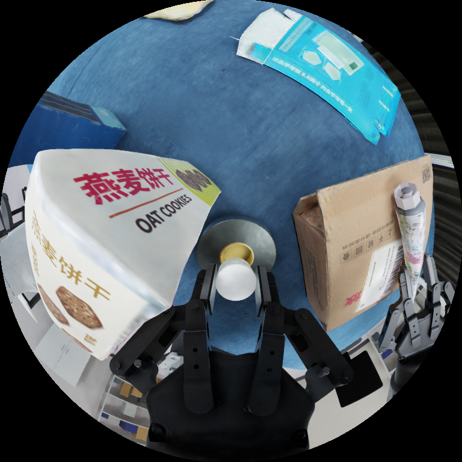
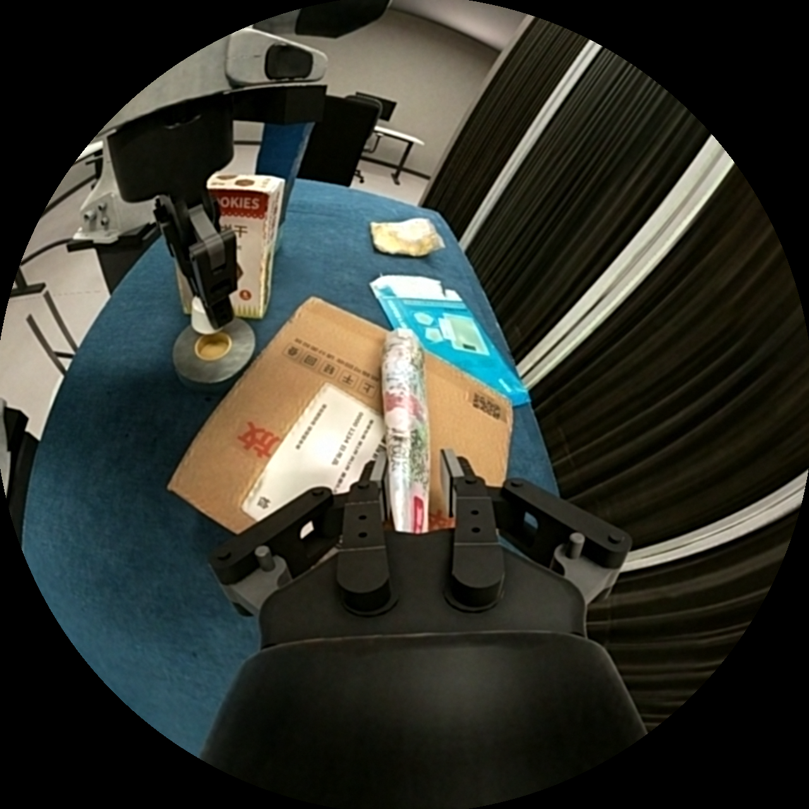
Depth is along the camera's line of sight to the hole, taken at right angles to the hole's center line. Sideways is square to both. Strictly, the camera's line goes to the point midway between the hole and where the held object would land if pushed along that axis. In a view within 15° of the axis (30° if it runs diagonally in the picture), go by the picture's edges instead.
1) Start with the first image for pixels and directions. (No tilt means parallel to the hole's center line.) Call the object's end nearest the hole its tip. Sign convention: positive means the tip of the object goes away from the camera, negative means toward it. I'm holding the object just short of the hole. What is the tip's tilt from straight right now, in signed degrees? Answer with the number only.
14.6
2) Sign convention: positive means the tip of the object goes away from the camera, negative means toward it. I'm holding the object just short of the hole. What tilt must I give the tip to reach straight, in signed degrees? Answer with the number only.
-14.6
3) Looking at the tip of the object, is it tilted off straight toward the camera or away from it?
Away
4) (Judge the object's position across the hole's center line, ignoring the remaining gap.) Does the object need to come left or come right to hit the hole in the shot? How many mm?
Right, 2.5 mm
